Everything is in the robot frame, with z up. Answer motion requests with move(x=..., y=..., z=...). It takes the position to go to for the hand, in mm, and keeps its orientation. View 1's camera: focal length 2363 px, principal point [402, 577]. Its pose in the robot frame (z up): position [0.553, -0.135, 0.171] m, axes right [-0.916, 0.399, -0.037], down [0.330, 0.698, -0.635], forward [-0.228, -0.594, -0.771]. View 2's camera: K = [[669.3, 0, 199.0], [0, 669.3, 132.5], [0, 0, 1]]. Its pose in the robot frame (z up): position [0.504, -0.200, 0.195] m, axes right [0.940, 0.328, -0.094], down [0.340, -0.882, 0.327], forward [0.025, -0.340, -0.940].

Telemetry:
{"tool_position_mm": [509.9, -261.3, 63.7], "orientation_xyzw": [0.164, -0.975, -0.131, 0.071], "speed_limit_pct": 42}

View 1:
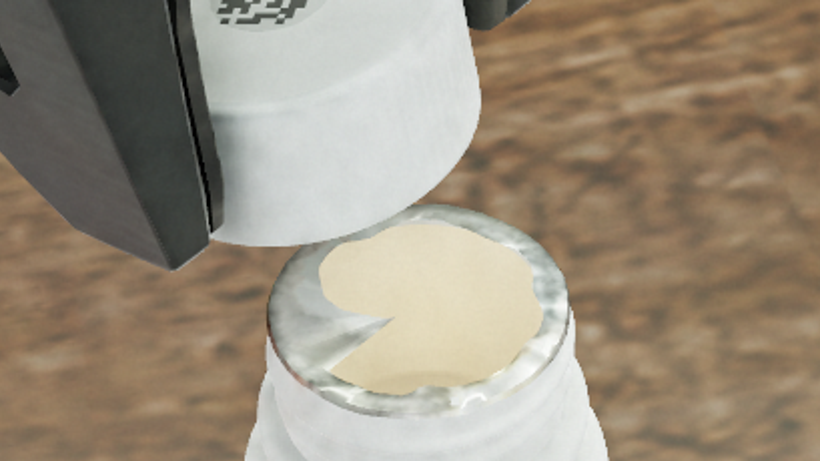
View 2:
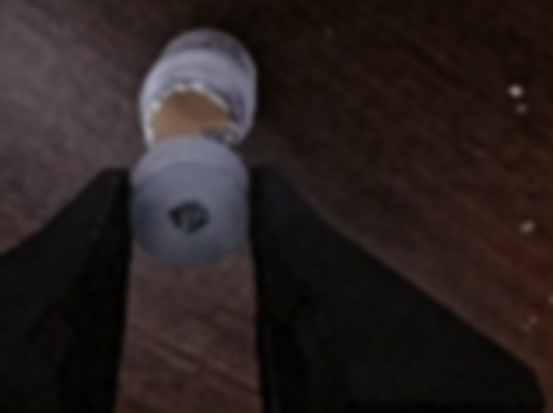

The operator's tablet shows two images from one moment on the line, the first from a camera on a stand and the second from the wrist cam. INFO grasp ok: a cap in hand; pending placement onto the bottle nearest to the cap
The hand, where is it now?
[509.9, -261.3, 63.7]

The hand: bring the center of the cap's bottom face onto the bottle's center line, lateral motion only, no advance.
move(x=505.3, y=-252.4, z=63.7)

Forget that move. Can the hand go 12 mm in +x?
move(x=521.9, y=-261.3, z=63.7)
